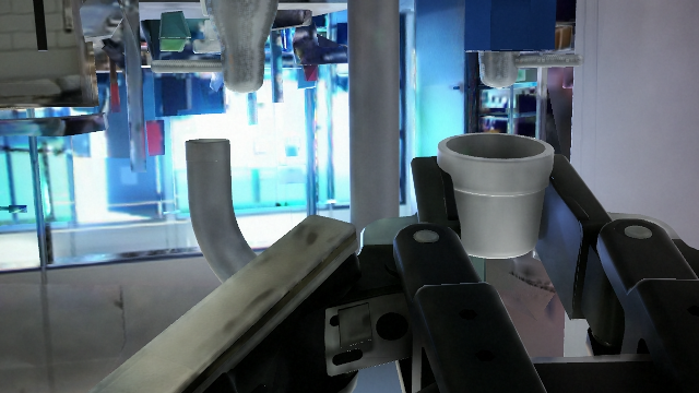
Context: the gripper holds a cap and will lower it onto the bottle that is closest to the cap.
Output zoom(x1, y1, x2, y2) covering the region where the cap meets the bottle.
zoom(340, 30, 670, 360)
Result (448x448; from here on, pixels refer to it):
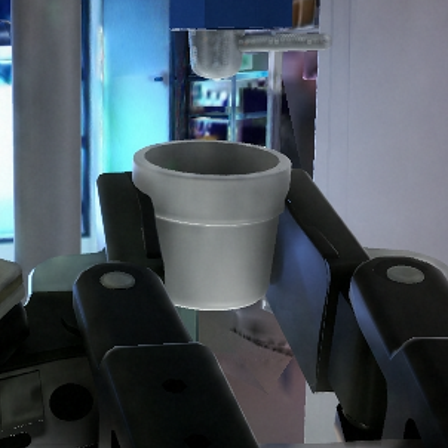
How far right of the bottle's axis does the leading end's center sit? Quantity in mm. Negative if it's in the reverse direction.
-2.5
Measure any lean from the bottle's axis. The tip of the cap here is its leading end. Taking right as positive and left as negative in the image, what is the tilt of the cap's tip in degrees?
2°
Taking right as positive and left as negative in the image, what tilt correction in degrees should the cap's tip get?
-2°
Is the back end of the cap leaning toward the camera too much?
No
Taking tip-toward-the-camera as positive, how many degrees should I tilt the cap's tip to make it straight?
-9 degrees
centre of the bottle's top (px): (229, 29)
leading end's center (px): (211, 157)
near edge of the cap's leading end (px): (209, 178)
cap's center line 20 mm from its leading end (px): (204, 271)
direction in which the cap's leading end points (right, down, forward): [-0.01, -0.95, -0.32]
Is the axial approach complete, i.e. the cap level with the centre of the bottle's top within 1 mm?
no
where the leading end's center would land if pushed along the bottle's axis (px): (213, 29)
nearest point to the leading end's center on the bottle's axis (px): (226, 156)
